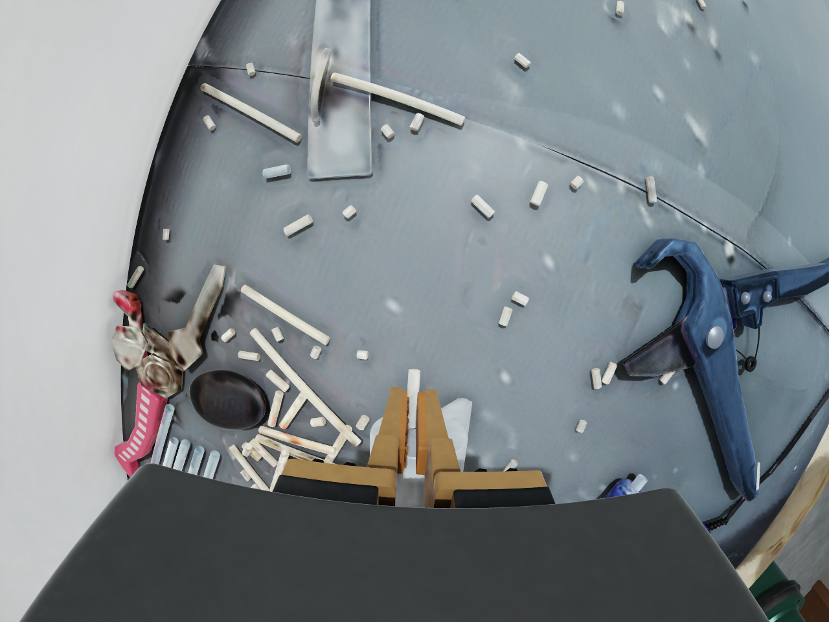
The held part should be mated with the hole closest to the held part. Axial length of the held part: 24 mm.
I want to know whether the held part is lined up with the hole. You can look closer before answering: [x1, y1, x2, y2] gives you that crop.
[360, 350, 480, 470]
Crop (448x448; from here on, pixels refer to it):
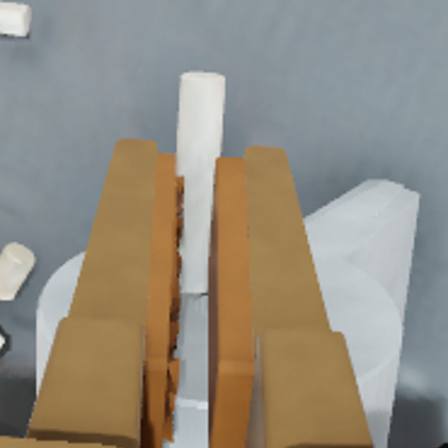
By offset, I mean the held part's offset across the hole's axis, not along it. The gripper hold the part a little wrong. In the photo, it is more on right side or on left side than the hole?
Left side
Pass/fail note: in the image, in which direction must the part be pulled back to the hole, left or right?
Right
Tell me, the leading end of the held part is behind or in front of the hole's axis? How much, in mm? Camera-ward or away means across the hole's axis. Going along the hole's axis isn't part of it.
behind, 2.2 mm
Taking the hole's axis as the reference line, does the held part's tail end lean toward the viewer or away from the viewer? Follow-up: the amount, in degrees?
away, 11 degrees
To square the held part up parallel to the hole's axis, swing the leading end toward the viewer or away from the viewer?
away
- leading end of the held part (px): (190, 288)
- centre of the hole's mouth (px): (221, 306)
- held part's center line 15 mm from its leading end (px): (198, 154)
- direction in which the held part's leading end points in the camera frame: [-0.06, 1.00, -0.02]
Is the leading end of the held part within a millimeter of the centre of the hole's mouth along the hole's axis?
yes
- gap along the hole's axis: 0.9 mm
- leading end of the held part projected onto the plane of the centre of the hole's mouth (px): (189, 295)
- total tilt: 11 degrees
